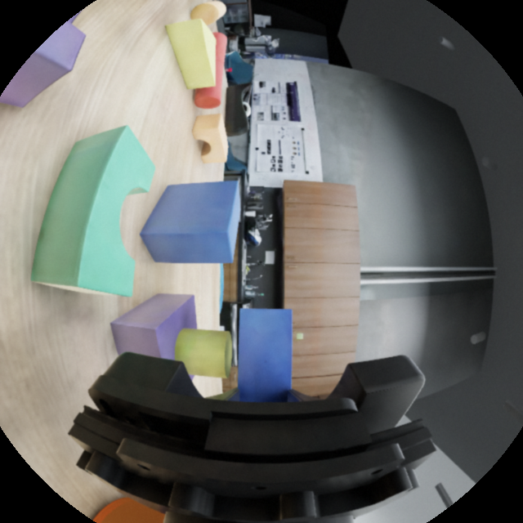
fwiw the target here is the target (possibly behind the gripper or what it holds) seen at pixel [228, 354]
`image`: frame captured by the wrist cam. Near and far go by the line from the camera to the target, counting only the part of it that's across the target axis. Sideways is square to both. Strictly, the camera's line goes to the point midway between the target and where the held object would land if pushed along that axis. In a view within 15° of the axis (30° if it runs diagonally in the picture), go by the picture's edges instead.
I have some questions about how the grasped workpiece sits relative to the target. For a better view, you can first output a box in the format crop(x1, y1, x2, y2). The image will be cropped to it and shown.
crop(180, 280, 340, 440)
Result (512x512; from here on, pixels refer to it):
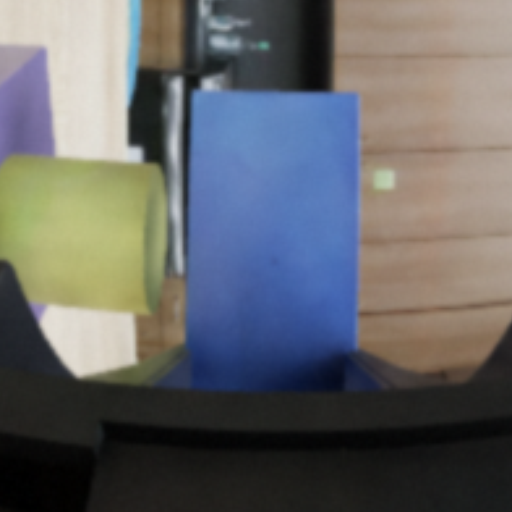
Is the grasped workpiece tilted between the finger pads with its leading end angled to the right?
no
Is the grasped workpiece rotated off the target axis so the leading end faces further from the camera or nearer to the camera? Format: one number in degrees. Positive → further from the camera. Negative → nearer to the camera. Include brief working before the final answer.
If it were straight, the grasped workpiece would be seen about 85° from end-on
It's seen about 85° from end-on
Its rear end leans 85 - 85 = 0°
Answer: 0
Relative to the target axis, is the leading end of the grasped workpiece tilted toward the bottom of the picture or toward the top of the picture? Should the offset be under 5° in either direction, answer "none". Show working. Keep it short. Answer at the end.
Leading end at (202, 243)
30 mm back along its center line: (316, 245)
If it were straight, that would be at (316, 244)
The difference has a component of 1.0 px toward the bottom of the picture
At about 3.69 px/mm, that's 1.0 / 3.69 = 0.3 mm
Its rear end leans asin(0.3 / 30) = 1° that way, so its leading end points toward the top of the picture
Answer: none
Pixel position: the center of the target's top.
(156, 238)
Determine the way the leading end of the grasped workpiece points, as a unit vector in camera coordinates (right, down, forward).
[-1.00, -0.01, 0.02]
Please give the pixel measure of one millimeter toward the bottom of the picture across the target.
4.0
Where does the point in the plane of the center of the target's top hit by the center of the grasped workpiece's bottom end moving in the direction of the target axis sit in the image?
(164, 241)
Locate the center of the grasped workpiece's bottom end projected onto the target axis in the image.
(197, 240)
